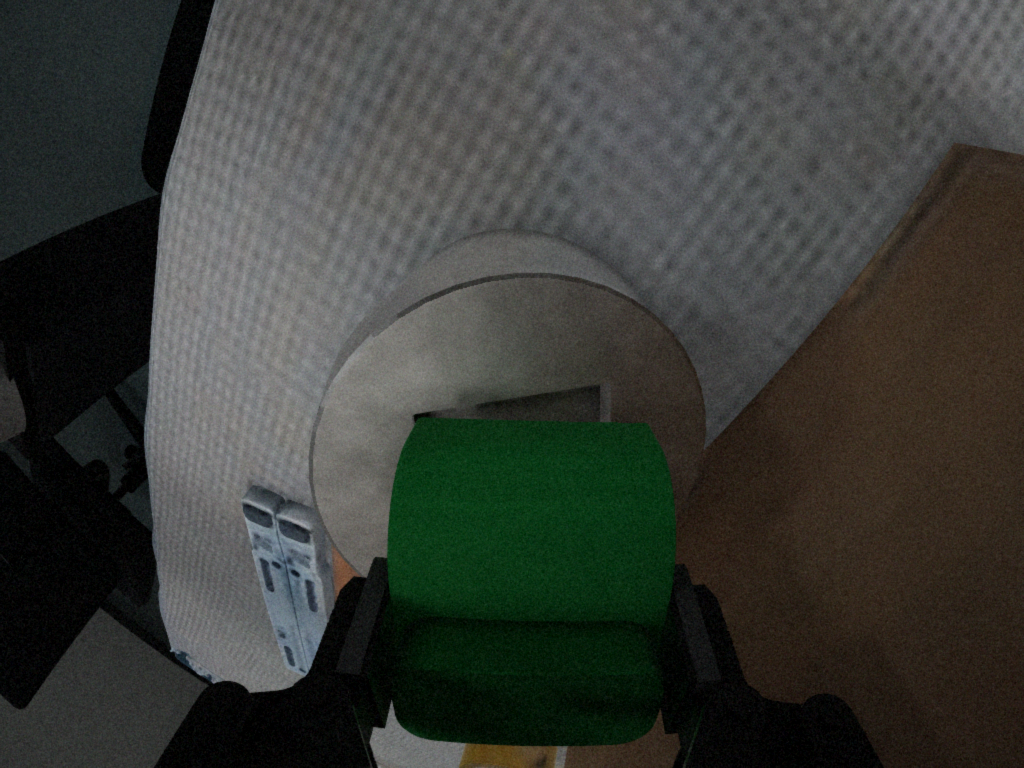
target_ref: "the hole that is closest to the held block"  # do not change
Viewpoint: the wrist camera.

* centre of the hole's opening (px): [521, 481]
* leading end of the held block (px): [530, 521]
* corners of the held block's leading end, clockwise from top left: [416, 417], [649, 423], [623, 602], [429, 597]
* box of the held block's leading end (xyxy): [416, 417, 649, 602]
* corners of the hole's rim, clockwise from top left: [411, 414], [610, 382], [607, 532], [442, 565]
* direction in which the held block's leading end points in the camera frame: [0.03, -0.29, 0.96]
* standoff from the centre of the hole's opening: 28.0 mm
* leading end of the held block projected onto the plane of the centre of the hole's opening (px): [511, 468]
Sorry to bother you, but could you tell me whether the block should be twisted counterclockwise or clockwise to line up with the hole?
Counterclockwise
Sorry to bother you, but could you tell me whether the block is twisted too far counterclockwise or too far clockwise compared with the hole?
Clockwise
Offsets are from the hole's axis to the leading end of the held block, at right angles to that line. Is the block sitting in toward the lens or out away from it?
in
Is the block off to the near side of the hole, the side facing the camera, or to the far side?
near
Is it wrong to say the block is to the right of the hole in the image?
Yes
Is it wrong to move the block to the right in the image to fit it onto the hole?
No
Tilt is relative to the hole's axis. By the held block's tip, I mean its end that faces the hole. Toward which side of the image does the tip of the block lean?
Right
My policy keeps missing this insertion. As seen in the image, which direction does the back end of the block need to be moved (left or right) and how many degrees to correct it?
Right, 10 degrees
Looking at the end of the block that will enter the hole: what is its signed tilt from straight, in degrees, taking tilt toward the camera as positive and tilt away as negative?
-11°
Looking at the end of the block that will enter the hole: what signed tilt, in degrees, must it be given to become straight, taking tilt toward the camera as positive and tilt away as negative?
11°
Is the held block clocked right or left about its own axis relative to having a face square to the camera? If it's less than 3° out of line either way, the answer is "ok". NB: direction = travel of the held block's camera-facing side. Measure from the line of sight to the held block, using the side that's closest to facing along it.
ok
